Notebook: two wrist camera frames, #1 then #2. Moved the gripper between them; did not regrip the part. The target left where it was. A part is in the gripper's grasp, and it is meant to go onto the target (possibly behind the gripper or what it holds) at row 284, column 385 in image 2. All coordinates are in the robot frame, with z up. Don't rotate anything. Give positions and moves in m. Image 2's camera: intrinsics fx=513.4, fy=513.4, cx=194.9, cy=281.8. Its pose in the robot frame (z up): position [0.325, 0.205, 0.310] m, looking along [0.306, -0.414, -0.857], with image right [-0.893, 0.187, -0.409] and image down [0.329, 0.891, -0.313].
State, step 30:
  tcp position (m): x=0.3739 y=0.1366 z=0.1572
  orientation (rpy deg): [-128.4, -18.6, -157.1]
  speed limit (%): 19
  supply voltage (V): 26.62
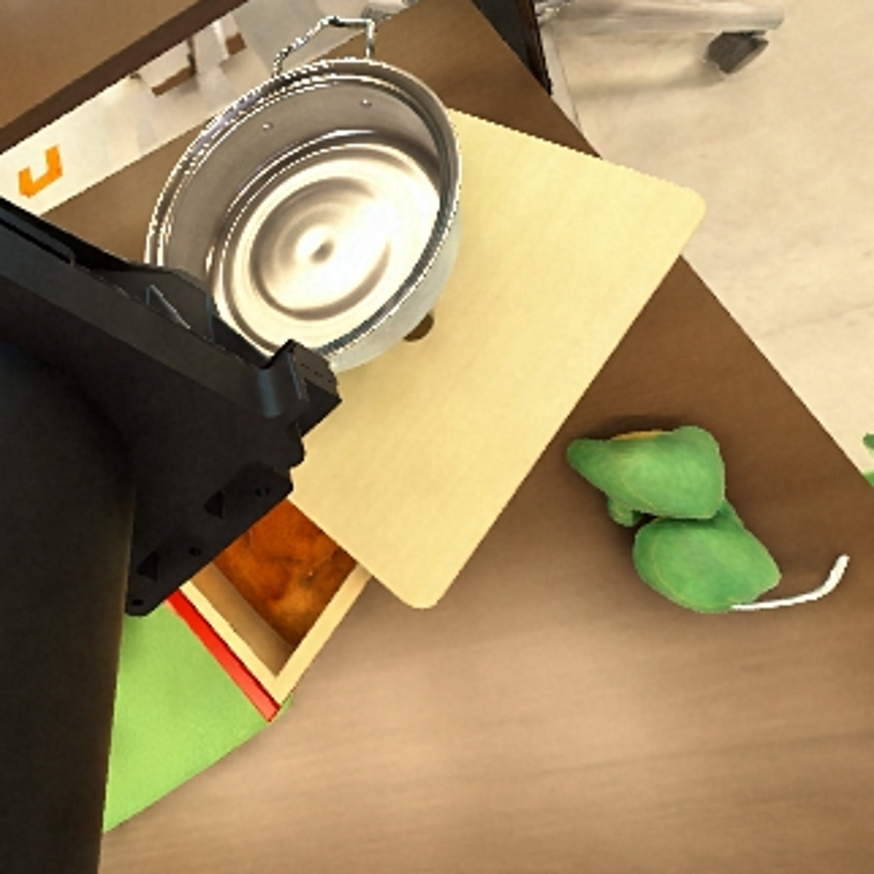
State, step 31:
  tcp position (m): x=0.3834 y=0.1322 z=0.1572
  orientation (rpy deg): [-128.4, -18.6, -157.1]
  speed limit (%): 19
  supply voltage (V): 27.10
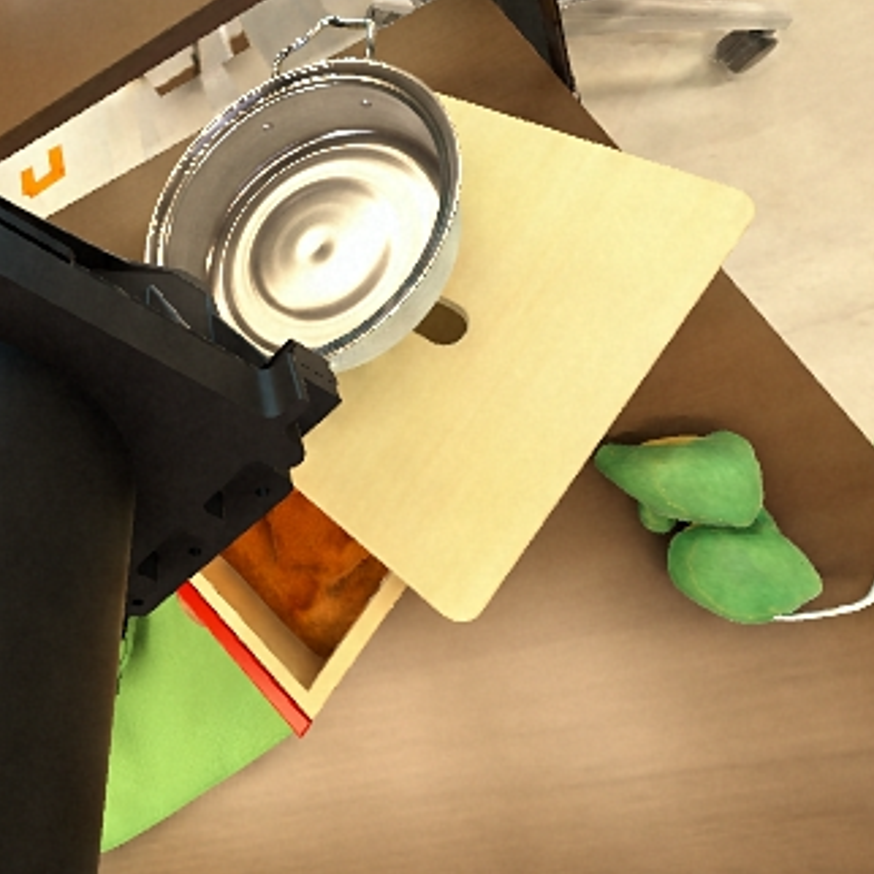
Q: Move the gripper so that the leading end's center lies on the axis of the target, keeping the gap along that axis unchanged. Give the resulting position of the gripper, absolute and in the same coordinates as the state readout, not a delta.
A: x=0.3670 y=0.1425 z=0.1572

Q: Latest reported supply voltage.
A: 27.10 V
